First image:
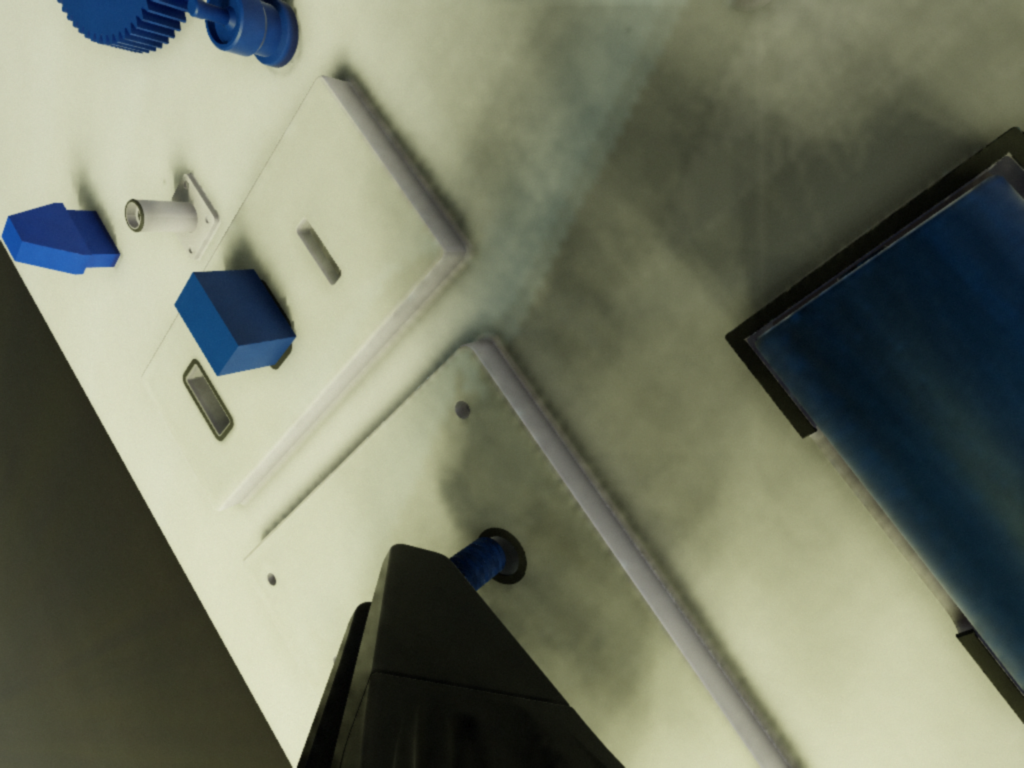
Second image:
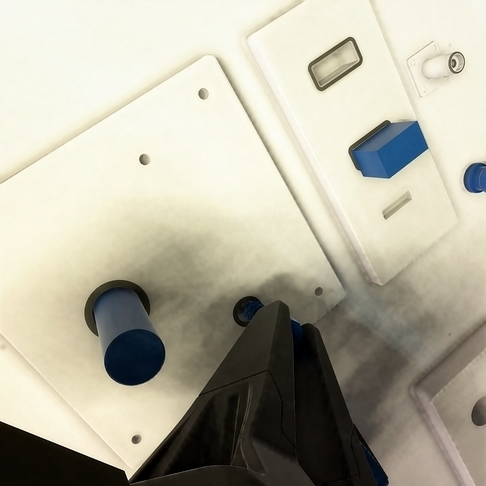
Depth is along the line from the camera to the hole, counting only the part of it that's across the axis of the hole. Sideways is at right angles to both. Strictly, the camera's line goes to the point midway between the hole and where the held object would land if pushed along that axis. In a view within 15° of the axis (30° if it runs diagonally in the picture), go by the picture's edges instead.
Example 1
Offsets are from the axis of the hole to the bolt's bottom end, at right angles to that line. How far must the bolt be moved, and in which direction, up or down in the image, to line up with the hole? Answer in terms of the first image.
1.7 mm down

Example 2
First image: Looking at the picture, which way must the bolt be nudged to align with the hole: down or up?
Down

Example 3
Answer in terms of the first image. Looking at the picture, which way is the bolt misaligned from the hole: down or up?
Up
